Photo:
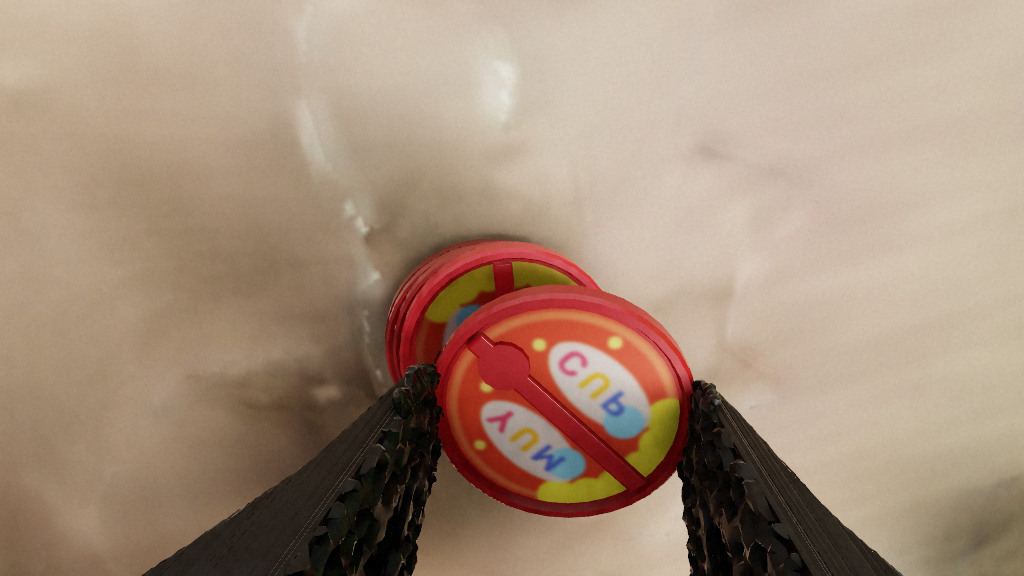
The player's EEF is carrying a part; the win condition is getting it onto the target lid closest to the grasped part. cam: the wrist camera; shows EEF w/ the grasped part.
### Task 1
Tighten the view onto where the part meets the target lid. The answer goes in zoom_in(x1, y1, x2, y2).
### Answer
zoom_in(310, 46, 840, 576)
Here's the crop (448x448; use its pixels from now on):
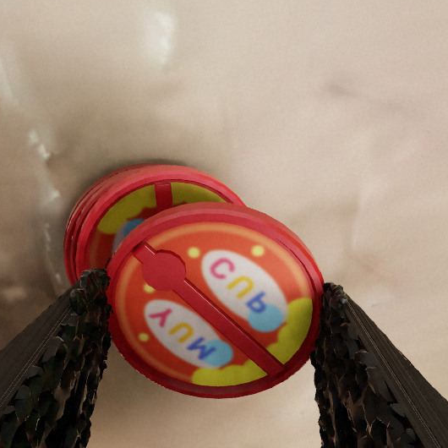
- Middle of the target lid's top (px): (170, 261)
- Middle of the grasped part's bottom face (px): (211, 302)
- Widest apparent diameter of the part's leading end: 221 px
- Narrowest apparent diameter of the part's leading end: 184 px
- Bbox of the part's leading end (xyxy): [105, 201, 325, 387]
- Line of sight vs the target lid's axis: 27 degrees
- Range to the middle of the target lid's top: 12.2 cm
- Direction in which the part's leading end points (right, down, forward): [0.11, -0.39, 0.92]

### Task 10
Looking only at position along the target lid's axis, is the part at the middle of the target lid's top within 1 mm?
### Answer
No
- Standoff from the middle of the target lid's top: 20.1 mm
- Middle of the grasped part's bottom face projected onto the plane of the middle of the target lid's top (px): (194, 264)

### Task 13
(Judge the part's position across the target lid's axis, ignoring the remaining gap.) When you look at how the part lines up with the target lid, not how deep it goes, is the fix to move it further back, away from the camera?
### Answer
No

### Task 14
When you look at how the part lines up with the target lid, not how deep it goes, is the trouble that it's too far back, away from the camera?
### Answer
Yes

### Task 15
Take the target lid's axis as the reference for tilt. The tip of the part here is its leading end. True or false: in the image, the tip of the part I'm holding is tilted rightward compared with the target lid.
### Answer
True

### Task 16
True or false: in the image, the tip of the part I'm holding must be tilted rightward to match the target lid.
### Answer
False
